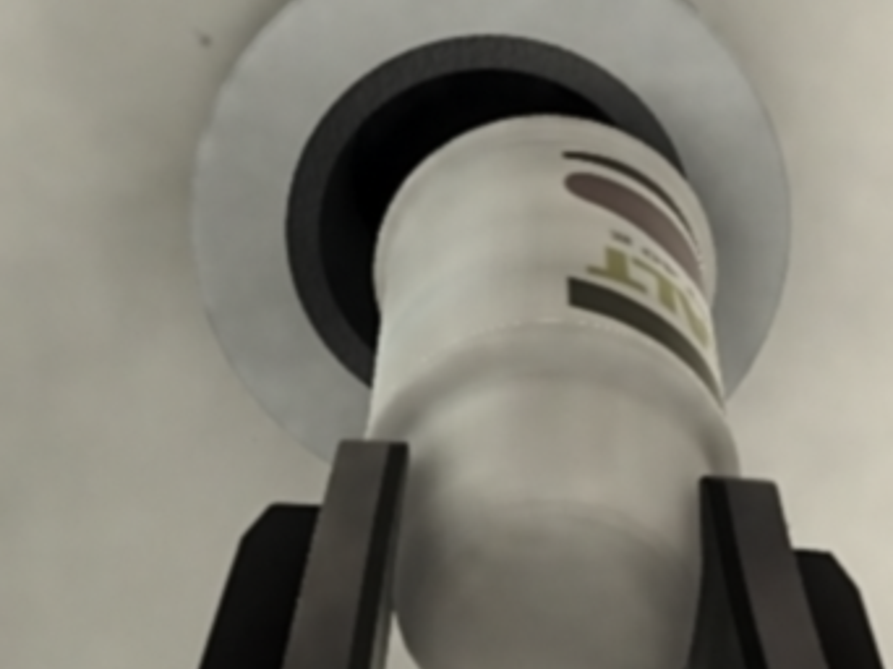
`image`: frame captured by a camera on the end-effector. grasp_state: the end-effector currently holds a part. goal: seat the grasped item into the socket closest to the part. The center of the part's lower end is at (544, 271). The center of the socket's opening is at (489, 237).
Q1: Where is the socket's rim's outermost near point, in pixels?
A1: (493, 68)

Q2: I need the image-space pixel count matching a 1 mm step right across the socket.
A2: 7.2

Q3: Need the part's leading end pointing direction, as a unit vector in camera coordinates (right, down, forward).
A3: [0.00, -0.41, 0.91]

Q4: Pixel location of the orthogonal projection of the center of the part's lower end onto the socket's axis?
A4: (488, 248)

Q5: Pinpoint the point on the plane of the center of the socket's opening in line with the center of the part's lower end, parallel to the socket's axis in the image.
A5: (544, 259)

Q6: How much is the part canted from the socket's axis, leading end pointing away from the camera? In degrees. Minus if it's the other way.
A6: -9.7

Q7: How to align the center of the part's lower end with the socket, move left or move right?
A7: left

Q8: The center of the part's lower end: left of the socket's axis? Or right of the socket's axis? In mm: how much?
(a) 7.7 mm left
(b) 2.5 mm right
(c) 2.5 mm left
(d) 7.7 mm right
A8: d

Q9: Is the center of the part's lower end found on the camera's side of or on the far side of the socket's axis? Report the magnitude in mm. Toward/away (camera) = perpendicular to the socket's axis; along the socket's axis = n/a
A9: 3.0 mm to the far side

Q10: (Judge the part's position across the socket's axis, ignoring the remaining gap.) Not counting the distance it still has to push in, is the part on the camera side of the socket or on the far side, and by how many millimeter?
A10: On the far side, 3.0 mm.
